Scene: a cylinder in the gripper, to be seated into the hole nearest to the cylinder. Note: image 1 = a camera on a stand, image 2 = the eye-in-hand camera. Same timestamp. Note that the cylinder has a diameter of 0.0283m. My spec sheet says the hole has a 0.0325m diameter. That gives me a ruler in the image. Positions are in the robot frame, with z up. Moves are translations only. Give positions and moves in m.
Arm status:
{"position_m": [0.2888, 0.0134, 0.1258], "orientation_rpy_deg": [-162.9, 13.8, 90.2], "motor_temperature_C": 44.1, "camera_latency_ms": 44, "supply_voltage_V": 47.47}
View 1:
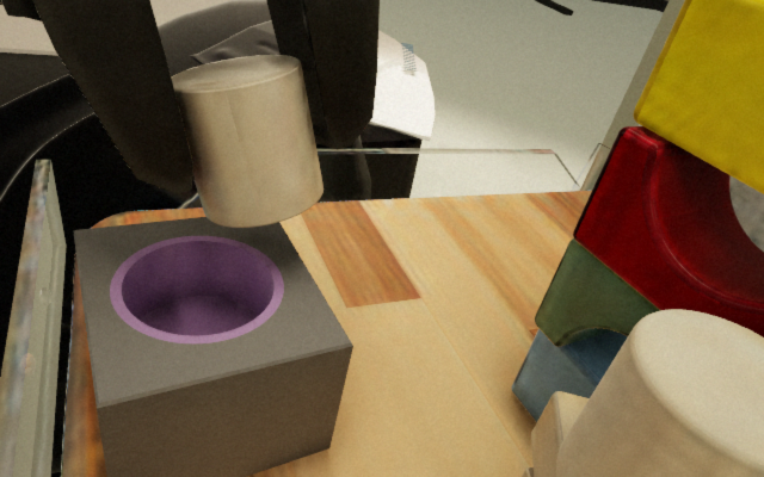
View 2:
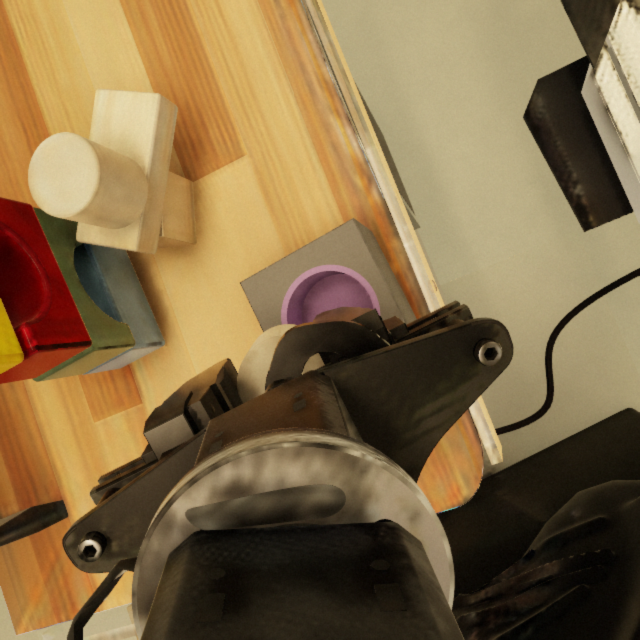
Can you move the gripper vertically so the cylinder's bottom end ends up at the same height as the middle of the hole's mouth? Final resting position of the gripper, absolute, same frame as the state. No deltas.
[0.2888, 0.0134, 0.1114]

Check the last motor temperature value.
44.1 C
